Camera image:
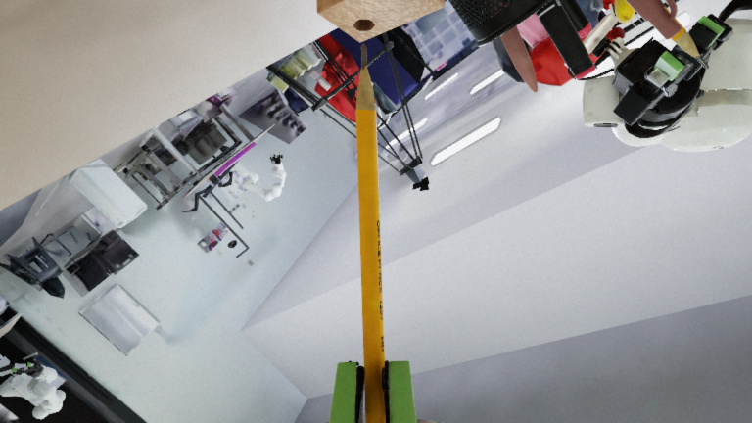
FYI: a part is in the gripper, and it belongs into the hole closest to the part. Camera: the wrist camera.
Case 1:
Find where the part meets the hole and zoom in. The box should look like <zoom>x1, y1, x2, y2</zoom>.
<zoom>320, 0, 450, 130</zoom>
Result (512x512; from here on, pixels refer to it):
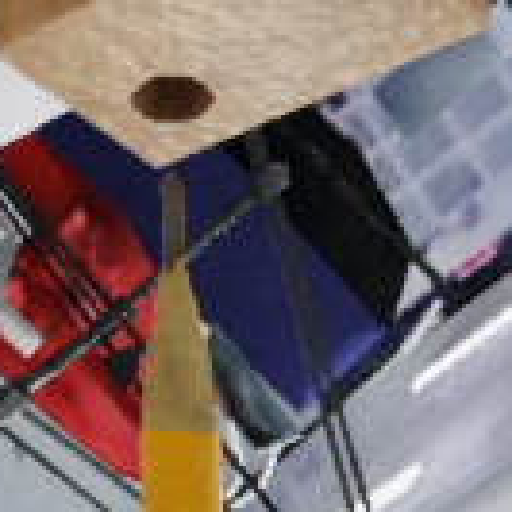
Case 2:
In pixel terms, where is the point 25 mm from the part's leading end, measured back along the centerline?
(179, 429)
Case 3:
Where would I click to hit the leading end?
(171, 172)
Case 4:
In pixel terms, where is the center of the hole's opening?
(172, 99)
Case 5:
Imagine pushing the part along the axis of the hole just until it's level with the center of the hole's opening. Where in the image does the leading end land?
(168, 89)
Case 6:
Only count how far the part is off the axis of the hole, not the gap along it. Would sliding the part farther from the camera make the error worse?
No
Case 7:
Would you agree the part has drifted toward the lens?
Yes
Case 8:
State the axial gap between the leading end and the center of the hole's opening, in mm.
9 mm
